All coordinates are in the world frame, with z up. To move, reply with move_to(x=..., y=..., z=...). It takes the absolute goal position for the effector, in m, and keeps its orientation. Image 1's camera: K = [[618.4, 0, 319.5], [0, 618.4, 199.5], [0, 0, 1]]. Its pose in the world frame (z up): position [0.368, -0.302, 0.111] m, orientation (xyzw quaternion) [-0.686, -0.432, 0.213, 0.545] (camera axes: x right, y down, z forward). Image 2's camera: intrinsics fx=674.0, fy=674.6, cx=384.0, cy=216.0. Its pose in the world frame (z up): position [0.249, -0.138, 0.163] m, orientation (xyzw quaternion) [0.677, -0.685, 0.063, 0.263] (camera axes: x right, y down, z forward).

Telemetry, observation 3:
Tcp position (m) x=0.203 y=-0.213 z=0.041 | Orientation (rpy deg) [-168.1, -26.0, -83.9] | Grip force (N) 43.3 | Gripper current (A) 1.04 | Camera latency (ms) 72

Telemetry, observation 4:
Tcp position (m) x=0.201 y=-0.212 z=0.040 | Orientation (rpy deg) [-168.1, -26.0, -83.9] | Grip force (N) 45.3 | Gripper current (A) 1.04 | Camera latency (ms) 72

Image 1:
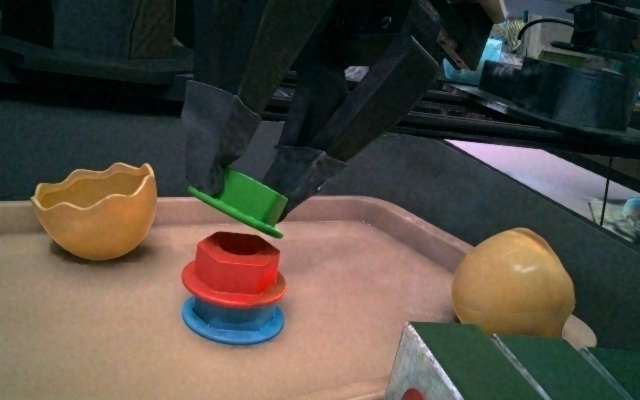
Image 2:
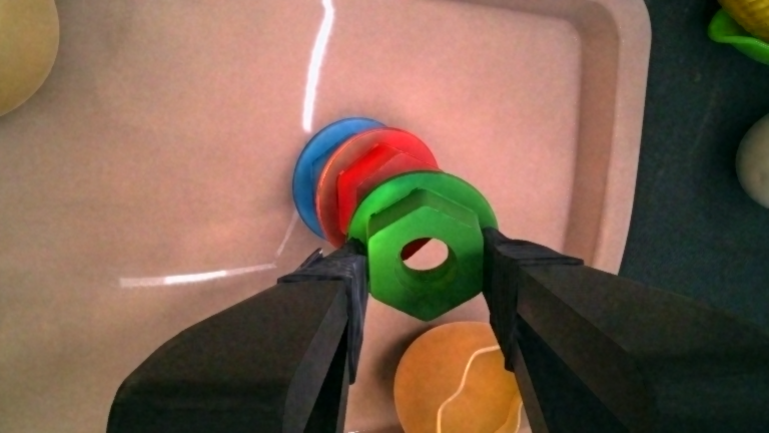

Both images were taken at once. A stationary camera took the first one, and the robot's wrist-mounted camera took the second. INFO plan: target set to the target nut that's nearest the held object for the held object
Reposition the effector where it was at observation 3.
move_to(x=0.203, y=-0.213, z=0.041)
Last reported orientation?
[-168.1, -26.0, -83.9]
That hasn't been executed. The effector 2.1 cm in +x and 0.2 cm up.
move_to(x=0.222, y=-0.212, z=0.042)
